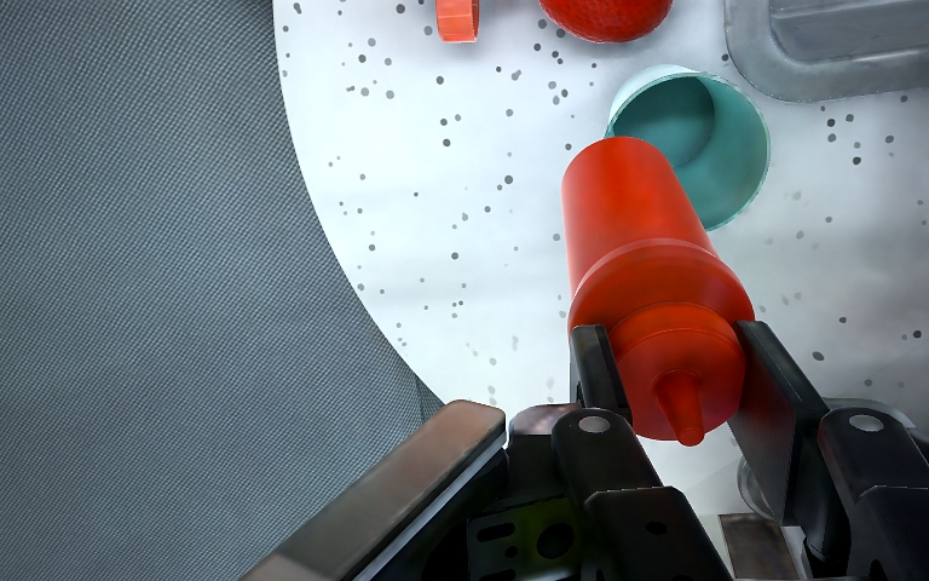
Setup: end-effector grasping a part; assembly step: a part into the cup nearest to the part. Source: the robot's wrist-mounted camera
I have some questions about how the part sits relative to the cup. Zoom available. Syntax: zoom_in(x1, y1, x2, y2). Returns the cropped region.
zoom_in(250, 0, 830, 580)
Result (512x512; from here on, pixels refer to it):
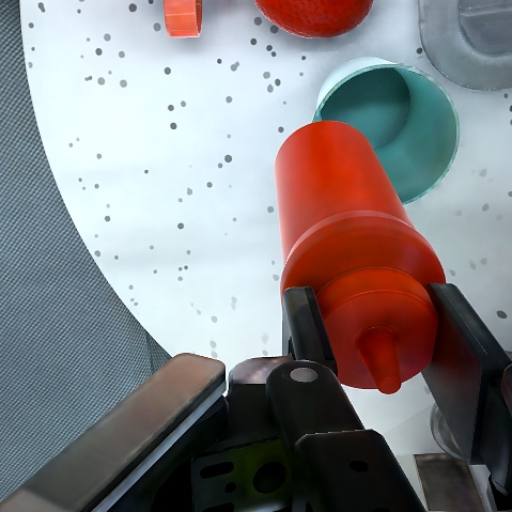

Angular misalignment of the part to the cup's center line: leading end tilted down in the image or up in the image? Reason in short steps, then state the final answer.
Leading end at (323, 165)
50 mm back along its center line: (347, 246)
If it were straight, that would be at (333, 214)
The difference has a component of 32.9 px down in the image
At about 3.73 px/mm, that's 32.9 / 3.73 = 8.8 mm
Its back end leans asin(8.8 / 50) = 10° that way, so its leading end points up in the image
Answer: up

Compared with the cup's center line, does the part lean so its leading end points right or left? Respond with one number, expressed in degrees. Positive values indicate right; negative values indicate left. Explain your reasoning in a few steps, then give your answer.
Leading end at (323, 165)
50 mm back along its center line: (347, 246)
If it were straight, that would be at (333, 214)
The difference has a component of 17.5 px right
At about 4.0 px/mm, that's 17.5 / 4.0 = 4.4 mm
Its back end leans asin(4.4 / 50) = 5° that way, so its leading end points left
Answer: -5

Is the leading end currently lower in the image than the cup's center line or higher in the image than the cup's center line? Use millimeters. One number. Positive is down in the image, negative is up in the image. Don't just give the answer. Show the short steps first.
Leading end at (323, 165), cup at (383, 139)
Gap along the axis ≈ 17.4 mm
Pushed straight in, it lands at (321, 153)
Its miss has a component of 15.5 px down in the image
Scale that way ≈ 2.98 px/mm
Offset = 15.5 / 2.98 = 5.2 mm
Answer: 5.2
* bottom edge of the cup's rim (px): (377, 205)
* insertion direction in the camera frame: [0.12, -0.36, 0.93]
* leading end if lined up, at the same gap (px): (390, 151)
